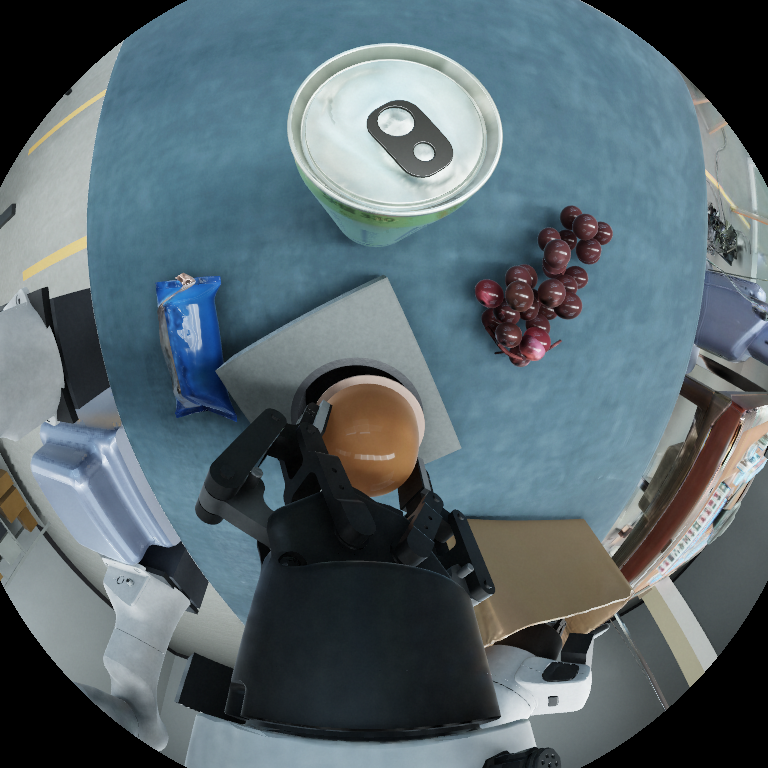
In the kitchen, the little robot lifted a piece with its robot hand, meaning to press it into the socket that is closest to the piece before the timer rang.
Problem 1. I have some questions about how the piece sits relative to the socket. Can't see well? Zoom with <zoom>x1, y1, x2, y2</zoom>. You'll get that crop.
<zoom>280, 280, 510, 510</zoom>
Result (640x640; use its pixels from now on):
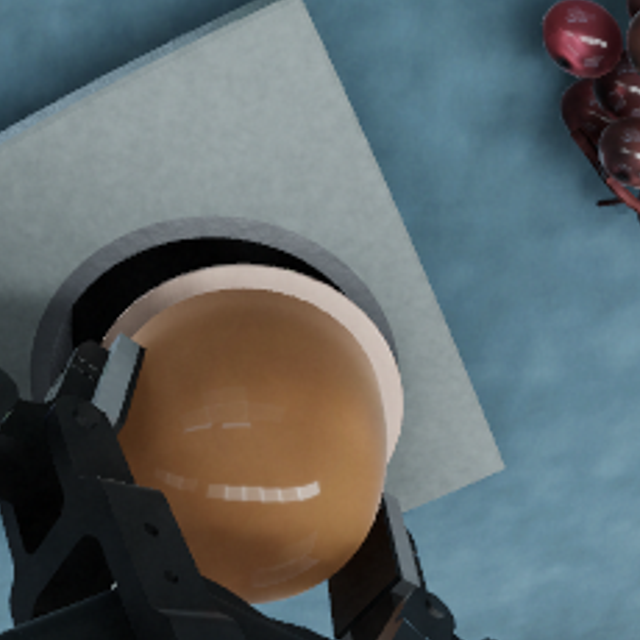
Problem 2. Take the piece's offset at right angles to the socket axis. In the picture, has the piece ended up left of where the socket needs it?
No
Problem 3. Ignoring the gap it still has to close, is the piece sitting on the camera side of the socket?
No
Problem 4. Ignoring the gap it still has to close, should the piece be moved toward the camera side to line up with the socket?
Yes
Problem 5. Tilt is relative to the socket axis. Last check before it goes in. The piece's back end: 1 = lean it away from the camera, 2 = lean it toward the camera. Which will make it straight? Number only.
1
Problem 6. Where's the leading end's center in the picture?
(244, 413)
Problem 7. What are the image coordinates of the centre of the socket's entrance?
(214, 394)
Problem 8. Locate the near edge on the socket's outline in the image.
(213, 237)
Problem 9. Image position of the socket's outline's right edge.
(378, 392)
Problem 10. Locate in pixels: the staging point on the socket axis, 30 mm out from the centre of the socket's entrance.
(212, 461)
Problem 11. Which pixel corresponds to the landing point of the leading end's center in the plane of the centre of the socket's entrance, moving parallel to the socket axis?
(244, 405)
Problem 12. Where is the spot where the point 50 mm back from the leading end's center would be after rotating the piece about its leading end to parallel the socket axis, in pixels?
(249, 542)
